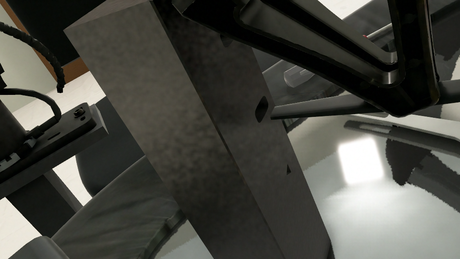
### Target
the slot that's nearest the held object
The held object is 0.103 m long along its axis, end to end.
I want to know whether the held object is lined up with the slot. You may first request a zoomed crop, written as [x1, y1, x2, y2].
[220, 40, 390, 210]
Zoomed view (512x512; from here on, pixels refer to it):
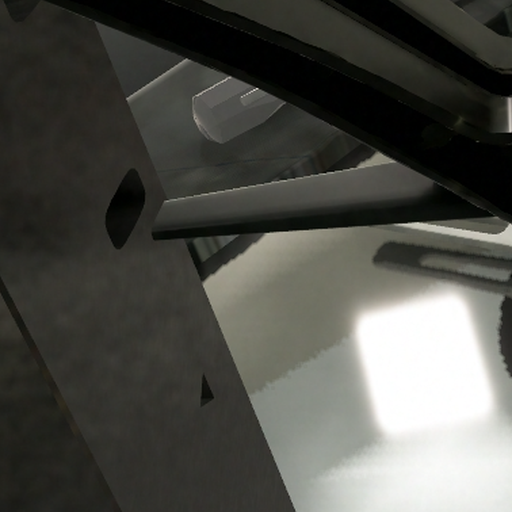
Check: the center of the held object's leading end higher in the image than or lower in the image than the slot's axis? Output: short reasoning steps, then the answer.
Leading end at (160, 220), slot at (125, 208)
Gap along the axis ≈ 6.4 mm
Pushed straight in, it lands at (115, 226)
Its miss has a component of 16.4 px toward the bottom of the picture
Scale that way ≈ 7.71 px/mm
Offset = 16.4 / 7.71 = 2.1 mm
Final answer: Lower
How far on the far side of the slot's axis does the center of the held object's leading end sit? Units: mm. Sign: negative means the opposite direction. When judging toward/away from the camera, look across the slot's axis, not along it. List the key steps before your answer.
Leading end at (160, 220), slot at (125, 208)
Gap along the axis ≈ 6.4 mm
Pushed straight in, it lands at (115, 226)
Its miss has a component of 12.9 px to the near side
Scale that way ≈ 3.52 px/mm
Offset = 12.9 / 3.52 = 3.7 mm
Final answer: -3.7
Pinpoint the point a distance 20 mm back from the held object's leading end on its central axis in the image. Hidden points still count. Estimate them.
(315, 201)
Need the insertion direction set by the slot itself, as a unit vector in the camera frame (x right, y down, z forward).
[-0.85, 0.09, 0.52]
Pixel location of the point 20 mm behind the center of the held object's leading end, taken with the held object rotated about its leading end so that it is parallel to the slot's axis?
(314, 201)
